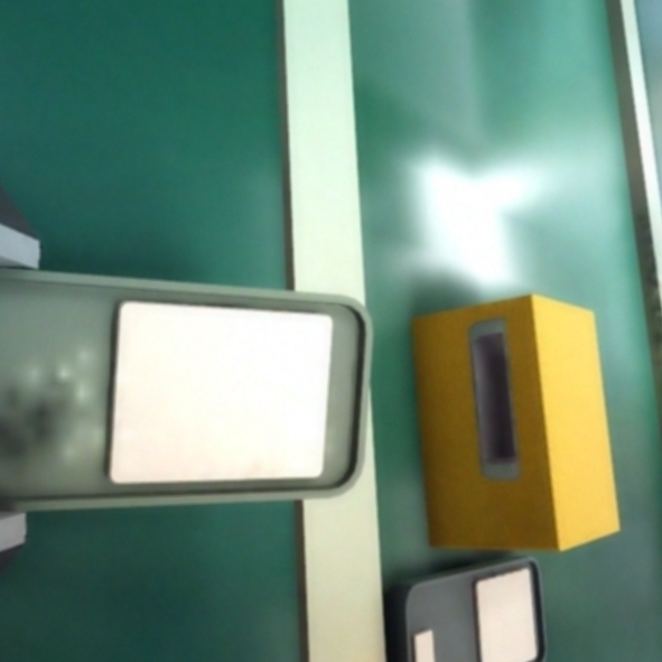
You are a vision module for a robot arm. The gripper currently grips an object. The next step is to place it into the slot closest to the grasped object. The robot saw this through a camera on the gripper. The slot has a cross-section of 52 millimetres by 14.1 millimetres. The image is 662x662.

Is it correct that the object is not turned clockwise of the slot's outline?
No
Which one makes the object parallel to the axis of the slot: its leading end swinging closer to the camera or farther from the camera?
Farther
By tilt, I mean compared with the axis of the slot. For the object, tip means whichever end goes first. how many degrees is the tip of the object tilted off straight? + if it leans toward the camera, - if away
+27°
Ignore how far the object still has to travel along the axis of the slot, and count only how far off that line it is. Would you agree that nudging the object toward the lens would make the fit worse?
Yes
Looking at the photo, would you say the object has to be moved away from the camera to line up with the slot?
Yes
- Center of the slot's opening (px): [493, 398]
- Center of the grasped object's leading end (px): [359, 394]
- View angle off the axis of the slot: 28 degrees
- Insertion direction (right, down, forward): [0.63, 0.08, 0.78]
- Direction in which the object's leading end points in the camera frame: [0.91, 0.05, 0.41]
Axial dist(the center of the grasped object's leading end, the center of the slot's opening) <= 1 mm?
No
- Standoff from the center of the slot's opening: 118.0 mm
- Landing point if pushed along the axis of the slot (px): [551, 401]
